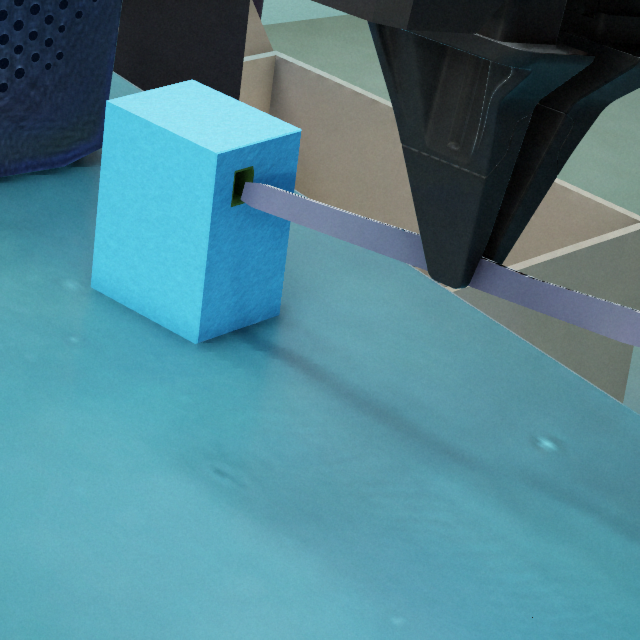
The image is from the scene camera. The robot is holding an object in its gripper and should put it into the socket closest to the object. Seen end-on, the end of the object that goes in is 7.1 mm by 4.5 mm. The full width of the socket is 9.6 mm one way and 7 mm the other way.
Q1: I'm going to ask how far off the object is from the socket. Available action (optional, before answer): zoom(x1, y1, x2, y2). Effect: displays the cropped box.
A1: zoom(210, 150, 320, 260)
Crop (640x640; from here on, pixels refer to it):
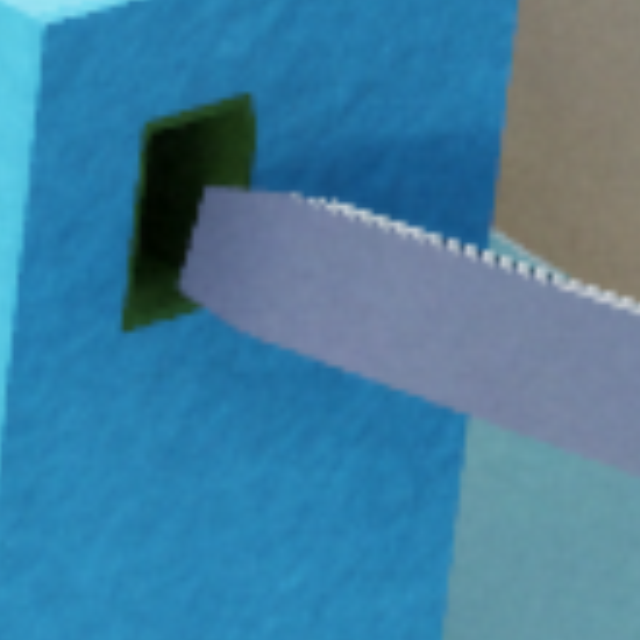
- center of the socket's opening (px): [191, 211]
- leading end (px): [218, 242]
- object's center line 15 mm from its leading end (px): [450, 325]
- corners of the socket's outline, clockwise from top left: [149, 133], [253, 103], [232, 288], [129, 319]
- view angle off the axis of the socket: 51°
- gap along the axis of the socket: 2.5 mm
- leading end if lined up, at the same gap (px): [227, 229]
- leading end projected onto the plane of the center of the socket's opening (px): [181, 224]

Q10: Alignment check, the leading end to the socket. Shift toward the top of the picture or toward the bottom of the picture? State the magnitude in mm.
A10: up, 0.8 mm

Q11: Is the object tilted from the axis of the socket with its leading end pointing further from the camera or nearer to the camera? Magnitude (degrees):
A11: further, 1°

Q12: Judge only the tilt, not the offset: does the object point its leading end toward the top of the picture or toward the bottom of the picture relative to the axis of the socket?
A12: down

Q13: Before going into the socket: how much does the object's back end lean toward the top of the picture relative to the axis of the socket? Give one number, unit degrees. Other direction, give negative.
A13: 5

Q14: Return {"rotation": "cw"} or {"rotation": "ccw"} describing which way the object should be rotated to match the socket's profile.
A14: {"rotation": "ccw"}

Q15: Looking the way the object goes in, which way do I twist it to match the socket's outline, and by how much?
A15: Counterclockwise, 19°

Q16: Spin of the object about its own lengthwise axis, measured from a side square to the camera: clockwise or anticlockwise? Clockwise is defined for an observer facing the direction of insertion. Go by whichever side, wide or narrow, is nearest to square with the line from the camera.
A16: anticlockwise
